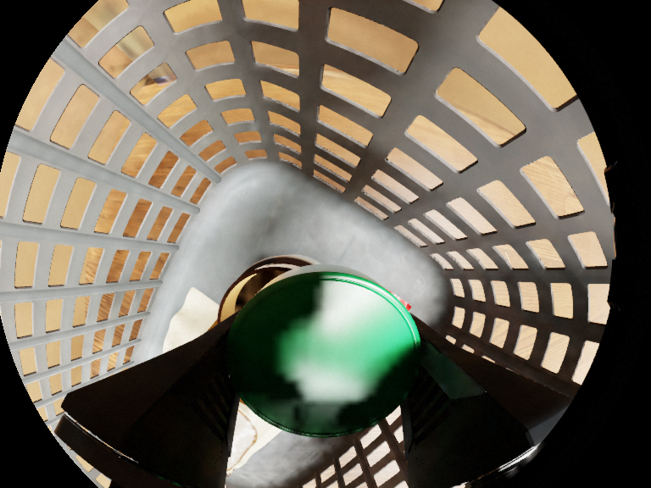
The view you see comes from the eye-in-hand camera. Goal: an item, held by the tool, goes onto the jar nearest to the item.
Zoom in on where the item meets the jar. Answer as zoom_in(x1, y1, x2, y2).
zoom_in(160, 150, 490, 480)
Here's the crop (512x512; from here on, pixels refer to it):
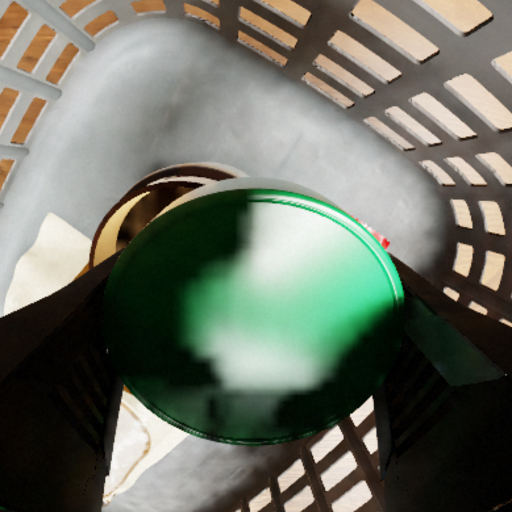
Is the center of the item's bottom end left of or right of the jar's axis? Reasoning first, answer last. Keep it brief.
Leading end at (253, 304), jar at (182, 281)
Gap along the axis ≈ 10.4 mm
Pushed straight on, it lands at (252, 289)
Its miss has a component of 70.0 px right
Scale that way ≈ 3.5 px/mm
Offset = 70.0 / 3.5 = 20.0 mm
Answer: Right
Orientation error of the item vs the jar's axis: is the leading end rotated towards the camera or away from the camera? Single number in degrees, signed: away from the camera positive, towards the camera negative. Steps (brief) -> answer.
Leading end at (253, 304)
20 mm back along its center line: (254, 343)
If it were straight, that would be at (255, 342)
The difference has a component of 1.7 px away from the camera
At about 4.0 px/mm, that's 1.7 / 4.0 = 0.4 mm
Its back end leans asin(0.4 / 20) = 1° that way, so its leading end points towards the camera
Answer: -1
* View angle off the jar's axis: 23°
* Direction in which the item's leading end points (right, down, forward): [-0.03, 0.00, 1.00]
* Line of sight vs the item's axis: 26°
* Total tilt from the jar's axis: 1°
